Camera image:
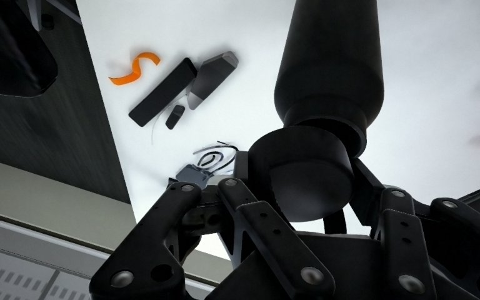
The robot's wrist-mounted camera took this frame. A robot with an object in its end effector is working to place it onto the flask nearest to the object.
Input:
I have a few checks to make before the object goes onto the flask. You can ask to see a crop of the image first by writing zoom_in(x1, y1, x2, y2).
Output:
zoom_in(180, 0, 440, 260)
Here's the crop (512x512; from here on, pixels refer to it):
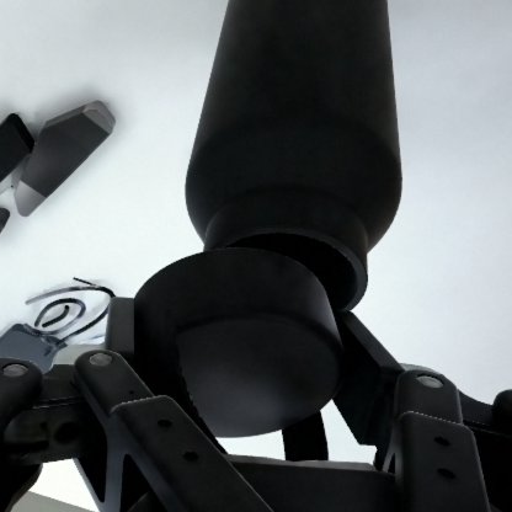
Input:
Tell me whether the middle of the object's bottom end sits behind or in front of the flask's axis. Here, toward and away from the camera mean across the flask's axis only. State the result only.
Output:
In front
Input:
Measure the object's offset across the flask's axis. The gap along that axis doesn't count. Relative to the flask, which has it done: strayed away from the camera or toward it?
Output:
toward
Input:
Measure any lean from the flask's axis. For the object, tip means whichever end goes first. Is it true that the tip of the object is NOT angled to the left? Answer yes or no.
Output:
no
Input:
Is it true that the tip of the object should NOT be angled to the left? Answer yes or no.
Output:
yes
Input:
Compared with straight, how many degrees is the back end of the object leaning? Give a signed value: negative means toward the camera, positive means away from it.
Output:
-7°
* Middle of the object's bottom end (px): [225, 321]
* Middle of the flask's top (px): [279, 283]
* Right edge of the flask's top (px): [366, 292]
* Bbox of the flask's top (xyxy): [198, 226, 366, 328]
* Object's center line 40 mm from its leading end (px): [240, 438]
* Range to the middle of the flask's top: 18.5 cm
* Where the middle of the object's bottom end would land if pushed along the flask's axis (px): [233, 273]
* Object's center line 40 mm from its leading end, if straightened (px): [206, 444]
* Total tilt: 14°
